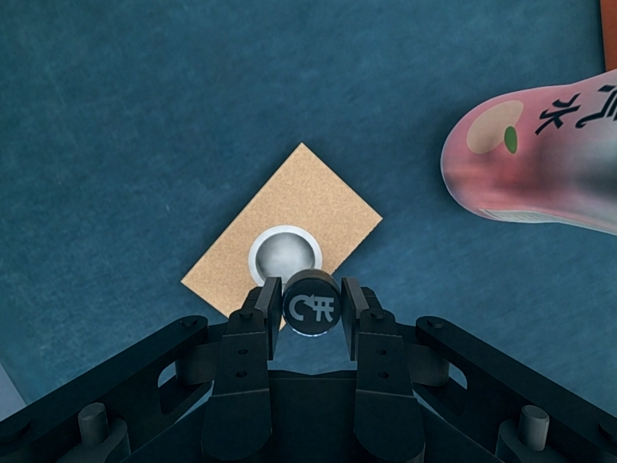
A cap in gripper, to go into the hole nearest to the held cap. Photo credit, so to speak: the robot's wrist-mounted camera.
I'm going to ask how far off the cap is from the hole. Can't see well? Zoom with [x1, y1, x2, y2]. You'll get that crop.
[210, 190, 410, 390]
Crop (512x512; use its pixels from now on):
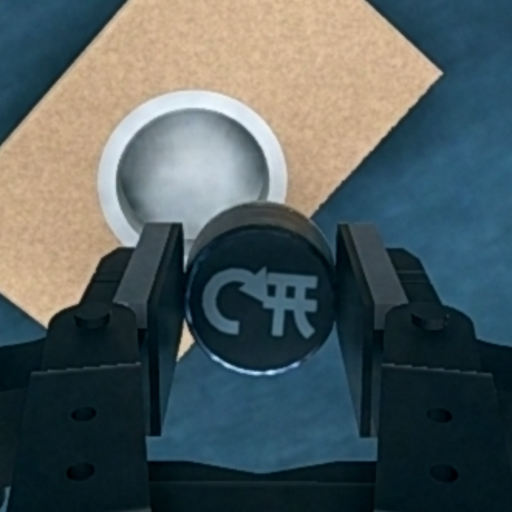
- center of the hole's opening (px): [193, 183]
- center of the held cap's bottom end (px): [260, 272]
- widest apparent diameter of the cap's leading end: 148 px
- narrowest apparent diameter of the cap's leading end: 143 px
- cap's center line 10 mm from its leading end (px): [260, 287]
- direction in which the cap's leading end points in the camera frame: [0.02, -0.09, 1.00]
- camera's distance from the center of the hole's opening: 18.8 cm
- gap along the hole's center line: 22 mm
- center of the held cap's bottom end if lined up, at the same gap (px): [194, 212]
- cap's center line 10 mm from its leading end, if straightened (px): [265, 292]
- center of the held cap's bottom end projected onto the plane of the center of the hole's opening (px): [251, 237]

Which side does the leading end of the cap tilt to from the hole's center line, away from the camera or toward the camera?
away

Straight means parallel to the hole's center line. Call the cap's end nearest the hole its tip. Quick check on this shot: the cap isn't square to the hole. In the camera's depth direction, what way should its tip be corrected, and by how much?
Toward the camera, 6°

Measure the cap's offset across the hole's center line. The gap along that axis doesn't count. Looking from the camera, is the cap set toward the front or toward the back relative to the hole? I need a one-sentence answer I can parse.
It is set toward the back.

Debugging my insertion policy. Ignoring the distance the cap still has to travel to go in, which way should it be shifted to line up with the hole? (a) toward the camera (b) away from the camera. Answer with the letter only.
a

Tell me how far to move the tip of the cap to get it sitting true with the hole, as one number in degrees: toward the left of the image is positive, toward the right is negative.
5°

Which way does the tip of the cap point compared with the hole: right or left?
Right
